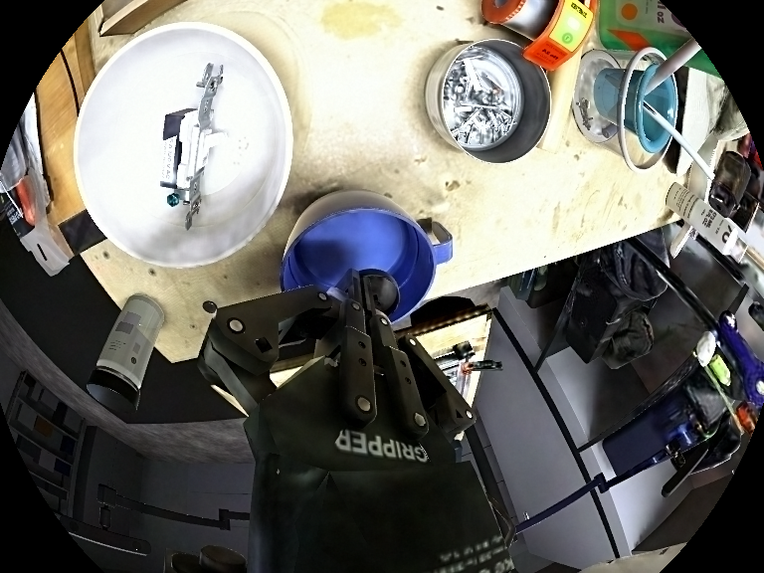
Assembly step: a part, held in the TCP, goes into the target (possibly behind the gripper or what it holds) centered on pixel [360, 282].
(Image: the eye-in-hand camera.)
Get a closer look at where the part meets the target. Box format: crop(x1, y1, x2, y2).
crop(150, 60, 480, 390)
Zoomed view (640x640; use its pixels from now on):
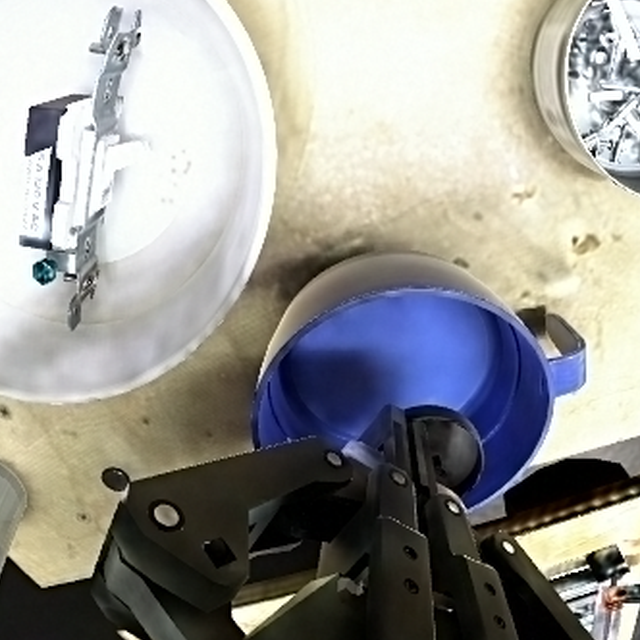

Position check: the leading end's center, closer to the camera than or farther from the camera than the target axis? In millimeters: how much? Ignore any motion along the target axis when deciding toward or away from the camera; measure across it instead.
5.3 mm farther

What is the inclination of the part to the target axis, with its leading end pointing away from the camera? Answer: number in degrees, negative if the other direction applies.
7

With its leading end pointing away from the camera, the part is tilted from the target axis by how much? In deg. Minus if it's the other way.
7

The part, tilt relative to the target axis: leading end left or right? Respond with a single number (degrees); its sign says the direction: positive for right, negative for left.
4

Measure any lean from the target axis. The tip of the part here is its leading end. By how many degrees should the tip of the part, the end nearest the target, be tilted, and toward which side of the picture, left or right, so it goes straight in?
4° to the left

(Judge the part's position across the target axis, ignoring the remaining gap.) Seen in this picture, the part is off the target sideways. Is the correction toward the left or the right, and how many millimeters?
Toward the left, 4.0 mm

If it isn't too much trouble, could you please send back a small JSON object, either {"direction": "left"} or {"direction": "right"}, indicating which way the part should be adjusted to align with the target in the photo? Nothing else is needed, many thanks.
{"direction": "left"}

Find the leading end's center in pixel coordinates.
(425, 452)

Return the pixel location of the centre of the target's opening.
(408, 431)

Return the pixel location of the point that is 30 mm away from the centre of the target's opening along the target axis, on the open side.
(423, 494)

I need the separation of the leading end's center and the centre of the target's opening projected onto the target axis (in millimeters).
6.5

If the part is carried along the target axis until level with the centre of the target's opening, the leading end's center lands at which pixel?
(422, 439)

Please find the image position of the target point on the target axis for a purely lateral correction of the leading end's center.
(411, 443)
